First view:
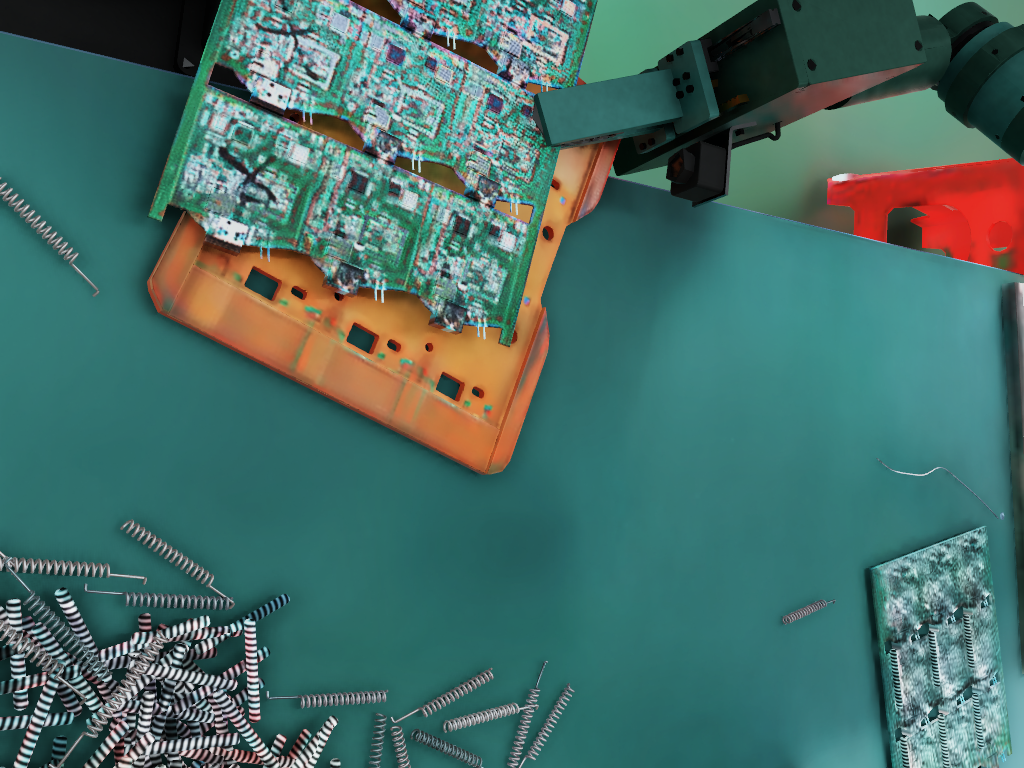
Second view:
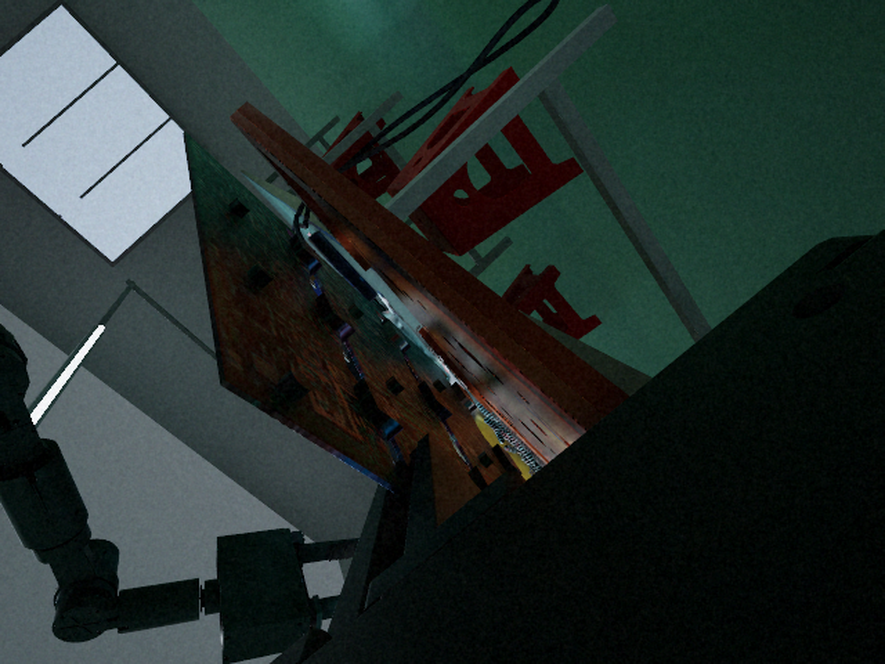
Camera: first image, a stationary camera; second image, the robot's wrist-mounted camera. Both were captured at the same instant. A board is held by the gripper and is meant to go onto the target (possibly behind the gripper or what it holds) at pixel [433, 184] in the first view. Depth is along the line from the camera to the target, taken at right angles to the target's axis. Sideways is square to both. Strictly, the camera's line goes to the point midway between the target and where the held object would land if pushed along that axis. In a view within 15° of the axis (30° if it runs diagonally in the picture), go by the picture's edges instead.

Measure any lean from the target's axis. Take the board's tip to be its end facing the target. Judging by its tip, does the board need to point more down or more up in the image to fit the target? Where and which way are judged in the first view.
up
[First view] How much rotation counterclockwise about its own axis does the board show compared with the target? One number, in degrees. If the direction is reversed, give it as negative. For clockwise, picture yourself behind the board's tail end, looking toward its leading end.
8
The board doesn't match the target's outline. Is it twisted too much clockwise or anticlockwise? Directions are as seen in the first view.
anticlockwise
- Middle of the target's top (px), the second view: (514, 410)
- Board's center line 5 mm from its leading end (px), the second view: (411, 397)
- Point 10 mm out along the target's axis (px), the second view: (494, 430)
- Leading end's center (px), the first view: (407, 121)
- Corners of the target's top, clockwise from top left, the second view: (260, 138), (651, 473), (732, 642), (480, 394)
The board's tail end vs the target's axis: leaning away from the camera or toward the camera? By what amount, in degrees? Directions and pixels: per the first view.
Toward, 8°
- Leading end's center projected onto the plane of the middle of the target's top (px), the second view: (457, 353)
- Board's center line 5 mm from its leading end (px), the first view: (411, 117)
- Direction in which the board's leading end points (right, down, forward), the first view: [-0.45, 0.05, 0.89]
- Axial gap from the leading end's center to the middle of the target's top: 18.7 mm
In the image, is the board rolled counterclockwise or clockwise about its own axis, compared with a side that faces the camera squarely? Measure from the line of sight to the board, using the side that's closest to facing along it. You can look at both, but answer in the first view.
Counterclockwise
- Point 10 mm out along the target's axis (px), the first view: (444, 178)
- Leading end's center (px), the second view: (421, 388)
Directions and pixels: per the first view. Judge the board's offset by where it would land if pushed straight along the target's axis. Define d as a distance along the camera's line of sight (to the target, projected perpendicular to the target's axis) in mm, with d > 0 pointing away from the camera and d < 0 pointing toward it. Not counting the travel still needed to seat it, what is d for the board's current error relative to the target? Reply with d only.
-8.6
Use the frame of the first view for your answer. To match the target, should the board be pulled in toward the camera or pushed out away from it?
Pushed out
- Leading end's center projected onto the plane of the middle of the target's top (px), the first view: (387, 134)
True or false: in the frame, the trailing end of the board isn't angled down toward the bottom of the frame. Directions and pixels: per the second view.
True
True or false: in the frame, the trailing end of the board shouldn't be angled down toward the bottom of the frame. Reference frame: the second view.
False
